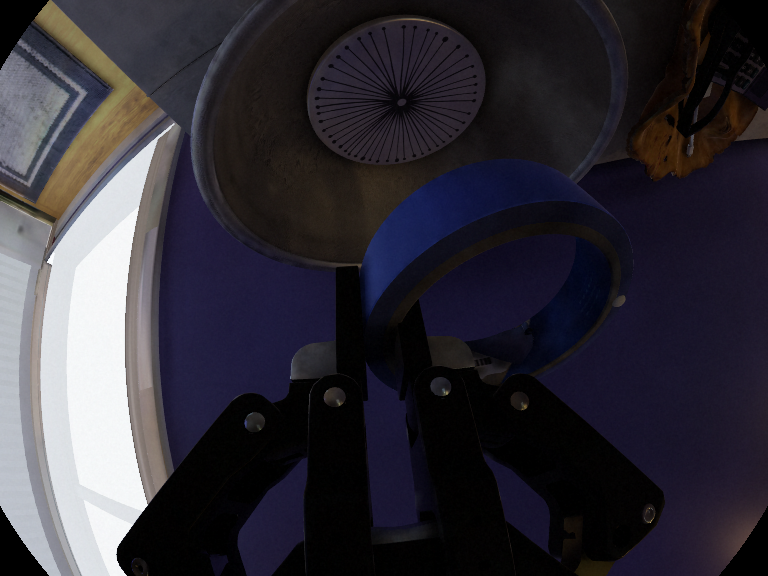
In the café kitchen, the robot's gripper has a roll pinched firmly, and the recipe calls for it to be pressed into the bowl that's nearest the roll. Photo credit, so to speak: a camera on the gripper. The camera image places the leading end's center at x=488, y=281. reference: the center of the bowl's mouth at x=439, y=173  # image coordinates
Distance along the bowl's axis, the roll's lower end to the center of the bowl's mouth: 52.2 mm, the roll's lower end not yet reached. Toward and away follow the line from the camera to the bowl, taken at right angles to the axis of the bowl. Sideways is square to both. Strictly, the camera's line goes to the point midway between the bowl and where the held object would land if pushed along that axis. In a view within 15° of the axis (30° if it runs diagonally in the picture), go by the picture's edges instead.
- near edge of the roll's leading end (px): x=440, y=174
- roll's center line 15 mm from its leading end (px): x=502, y=311
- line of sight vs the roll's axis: 49°
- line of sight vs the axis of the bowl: 54°
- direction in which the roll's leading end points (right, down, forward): [-0.09, -0.70, 0.71]
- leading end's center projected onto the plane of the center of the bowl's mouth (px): x=444, y=171
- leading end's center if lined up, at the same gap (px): x=483, y=282

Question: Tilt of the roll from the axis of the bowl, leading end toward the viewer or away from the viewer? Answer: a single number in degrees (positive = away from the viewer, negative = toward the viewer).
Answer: 27

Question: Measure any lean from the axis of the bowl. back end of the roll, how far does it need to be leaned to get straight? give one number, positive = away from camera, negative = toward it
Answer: +27°
